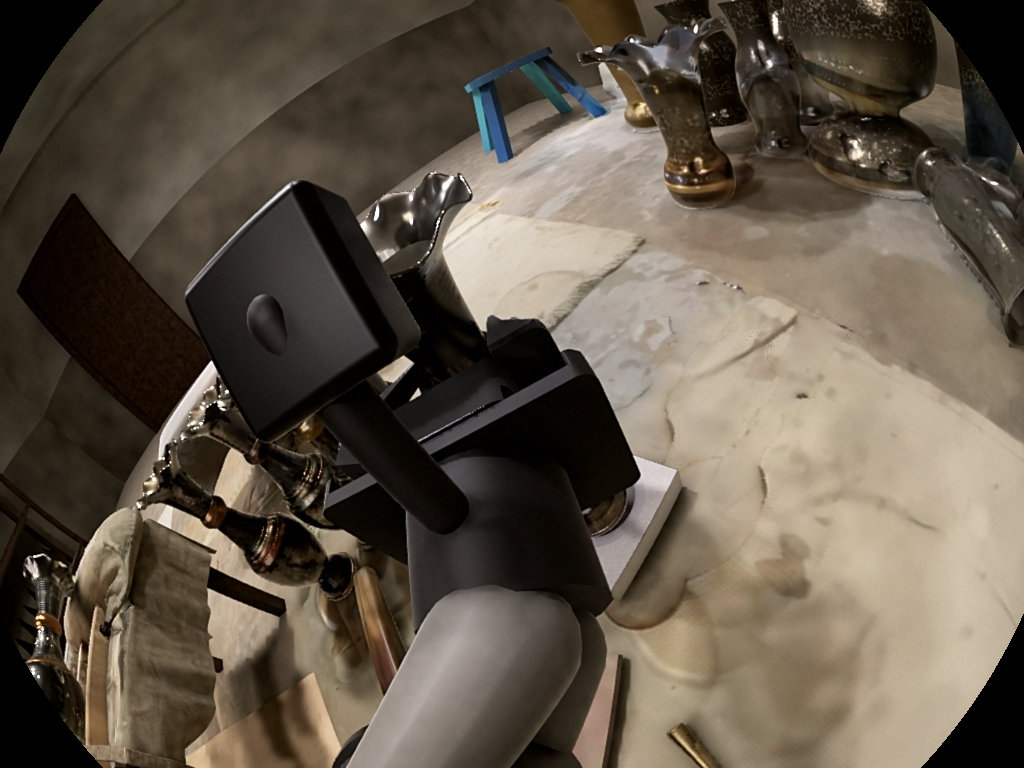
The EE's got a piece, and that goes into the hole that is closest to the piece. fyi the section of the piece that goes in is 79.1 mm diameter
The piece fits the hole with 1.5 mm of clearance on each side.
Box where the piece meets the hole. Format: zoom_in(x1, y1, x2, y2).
zoom_in(370, 260, 720, 610)
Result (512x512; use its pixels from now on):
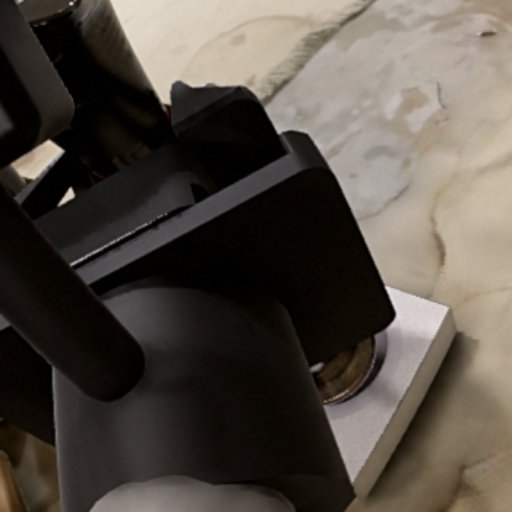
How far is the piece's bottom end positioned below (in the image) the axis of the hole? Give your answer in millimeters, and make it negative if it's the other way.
3
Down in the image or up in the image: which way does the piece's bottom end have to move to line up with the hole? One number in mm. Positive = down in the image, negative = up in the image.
-3
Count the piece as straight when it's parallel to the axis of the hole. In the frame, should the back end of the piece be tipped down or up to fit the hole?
up
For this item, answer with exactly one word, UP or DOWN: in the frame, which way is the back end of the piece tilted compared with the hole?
DOWN
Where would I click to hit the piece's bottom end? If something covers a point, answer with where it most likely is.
x=318, y=350
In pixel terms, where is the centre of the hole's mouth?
x=327, y=348
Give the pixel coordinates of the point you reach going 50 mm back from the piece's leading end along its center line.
x=294, y=324
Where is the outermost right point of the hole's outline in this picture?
x=387, y=332
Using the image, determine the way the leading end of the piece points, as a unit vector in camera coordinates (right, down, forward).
[0.44, 0.56, 0.70]
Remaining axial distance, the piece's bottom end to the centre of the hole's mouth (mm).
6 mm
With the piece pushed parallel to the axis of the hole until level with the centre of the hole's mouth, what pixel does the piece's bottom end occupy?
x=321, y=353
